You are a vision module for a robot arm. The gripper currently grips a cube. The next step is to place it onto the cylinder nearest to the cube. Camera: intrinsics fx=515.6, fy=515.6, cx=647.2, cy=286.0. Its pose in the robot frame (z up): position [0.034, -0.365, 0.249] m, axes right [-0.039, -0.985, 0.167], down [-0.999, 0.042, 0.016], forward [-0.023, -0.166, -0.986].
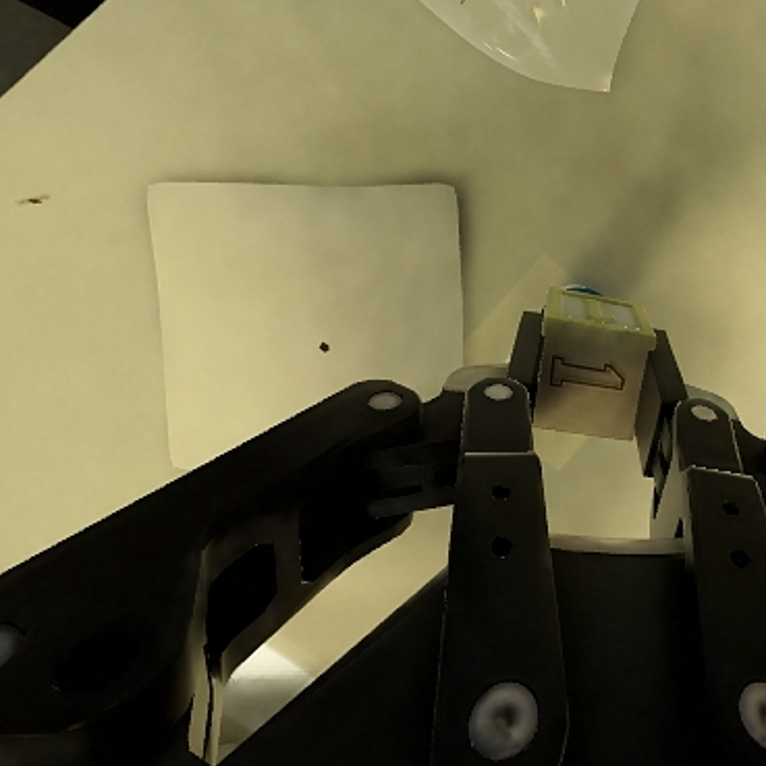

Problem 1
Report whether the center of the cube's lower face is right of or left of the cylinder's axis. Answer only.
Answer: right
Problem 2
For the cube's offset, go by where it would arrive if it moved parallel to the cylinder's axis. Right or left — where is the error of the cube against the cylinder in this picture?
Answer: Right
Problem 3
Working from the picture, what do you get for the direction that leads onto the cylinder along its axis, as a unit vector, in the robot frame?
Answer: [0.00, 0.00, -1.00]
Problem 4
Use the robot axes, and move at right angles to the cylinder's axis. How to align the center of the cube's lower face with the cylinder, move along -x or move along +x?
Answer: +x
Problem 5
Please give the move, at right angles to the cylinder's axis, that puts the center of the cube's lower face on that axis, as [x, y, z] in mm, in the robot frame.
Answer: [2.0, 1.7, 0.0]
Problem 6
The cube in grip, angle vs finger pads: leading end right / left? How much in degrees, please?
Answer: 0 degrees
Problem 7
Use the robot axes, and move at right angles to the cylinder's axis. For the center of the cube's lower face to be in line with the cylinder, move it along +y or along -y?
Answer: +y
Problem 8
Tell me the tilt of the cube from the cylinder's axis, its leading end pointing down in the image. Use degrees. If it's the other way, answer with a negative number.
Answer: -13
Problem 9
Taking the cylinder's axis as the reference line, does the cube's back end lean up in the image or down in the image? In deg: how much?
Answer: 13 degrees down
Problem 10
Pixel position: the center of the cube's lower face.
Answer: (587, 340)
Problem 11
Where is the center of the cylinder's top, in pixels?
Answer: (578, 326)
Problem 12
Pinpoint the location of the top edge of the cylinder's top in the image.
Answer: (578, 286)
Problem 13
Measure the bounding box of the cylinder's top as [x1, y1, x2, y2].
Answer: [538, 287, 616, 365]
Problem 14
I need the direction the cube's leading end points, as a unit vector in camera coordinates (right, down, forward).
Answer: [-0.15, -0.24, 0.96]
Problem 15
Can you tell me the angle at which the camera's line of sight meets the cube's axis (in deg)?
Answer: 20
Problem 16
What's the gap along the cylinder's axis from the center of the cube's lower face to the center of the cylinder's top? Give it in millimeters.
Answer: Can't tell exactly when looking along the axis: probably 11 to 31 mm. A side view would help.
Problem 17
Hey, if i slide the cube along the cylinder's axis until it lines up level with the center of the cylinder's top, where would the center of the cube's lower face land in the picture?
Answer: (583, 331)
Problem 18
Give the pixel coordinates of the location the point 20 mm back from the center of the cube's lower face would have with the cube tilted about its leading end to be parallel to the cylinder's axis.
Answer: (590, 349)
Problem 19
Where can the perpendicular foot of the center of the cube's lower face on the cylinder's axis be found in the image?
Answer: (581, 334)
